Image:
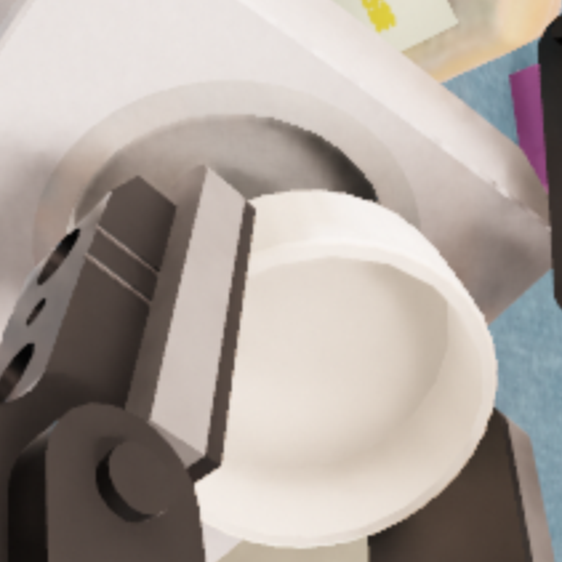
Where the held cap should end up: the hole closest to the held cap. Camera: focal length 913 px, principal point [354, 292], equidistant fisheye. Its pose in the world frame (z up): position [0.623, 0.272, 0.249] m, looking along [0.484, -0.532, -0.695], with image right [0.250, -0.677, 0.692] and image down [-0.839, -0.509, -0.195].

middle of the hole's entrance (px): [228, 260]
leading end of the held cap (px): [299, 340]
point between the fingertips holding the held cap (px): [317, 382]
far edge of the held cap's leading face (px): [312, 468]
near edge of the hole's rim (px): [211, 114]
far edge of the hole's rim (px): [242, 377]
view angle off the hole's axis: 36°
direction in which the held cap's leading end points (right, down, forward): [-0.20, -0.45, 0.87]
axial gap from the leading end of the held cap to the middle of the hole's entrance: 16.7 mm
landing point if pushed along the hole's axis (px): [288, 260]
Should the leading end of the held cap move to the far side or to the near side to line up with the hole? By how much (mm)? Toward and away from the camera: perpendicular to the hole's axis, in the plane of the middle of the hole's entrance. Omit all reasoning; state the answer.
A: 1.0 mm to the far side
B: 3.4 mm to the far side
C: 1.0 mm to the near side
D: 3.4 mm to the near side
C
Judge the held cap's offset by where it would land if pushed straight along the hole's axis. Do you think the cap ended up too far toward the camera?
No
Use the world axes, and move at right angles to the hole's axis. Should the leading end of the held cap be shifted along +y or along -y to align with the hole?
+y
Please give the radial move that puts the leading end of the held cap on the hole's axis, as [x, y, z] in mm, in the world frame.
[-2.7, 6.3, -4.6]
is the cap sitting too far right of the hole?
yes
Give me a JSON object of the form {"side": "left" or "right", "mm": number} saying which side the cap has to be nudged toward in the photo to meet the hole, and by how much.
{"side": "left", "mm": 8.2}
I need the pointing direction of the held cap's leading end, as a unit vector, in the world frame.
[0.75, -0.10, -0.65]
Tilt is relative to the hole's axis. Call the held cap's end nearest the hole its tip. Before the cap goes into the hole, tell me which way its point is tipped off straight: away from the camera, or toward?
Away
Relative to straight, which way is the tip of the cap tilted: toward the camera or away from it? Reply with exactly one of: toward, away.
away
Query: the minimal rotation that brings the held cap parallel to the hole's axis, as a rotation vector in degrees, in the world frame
[3, -10, 5]
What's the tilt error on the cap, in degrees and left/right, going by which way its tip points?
4° left
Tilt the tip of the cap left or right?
Right
